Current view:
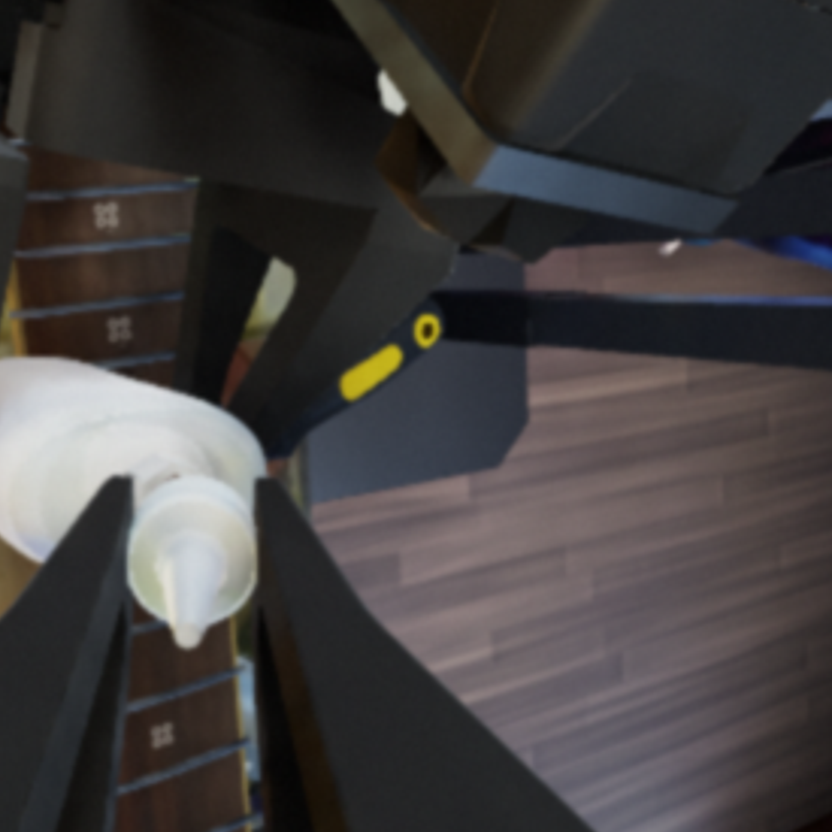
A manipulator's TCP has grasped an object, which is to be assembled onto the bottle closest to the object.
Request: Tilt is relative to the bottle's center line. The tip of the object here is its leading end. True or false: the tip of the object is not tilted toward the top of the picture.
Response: True
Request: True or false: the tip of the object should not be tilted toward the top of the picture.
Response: False
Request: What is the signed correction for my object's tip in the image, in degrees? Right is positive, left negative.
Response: -24.4°
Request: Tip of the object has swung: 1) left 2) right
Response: 2
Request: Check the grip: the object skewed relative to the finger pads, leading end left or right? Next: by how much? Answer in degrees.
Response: 0.2° right
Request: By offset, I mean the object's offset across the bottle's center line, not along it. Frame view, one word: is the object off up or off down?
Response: down
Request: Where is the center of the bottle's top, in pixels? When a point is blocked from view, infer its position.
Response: [177, 507]
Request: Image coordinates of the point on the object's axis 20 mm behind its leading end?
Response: [190, 584]
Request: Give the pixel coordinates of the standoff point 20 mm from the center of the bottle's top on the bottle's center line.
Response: [244, 548]
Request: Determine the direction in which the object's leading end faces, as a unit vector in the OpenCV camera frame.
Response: [-0.01, -0.02, 1.00]
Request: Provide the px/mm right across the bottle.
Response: 6.8
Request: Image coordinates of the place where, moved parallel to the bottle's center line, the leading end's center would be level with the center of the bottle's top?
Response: [175, 526]
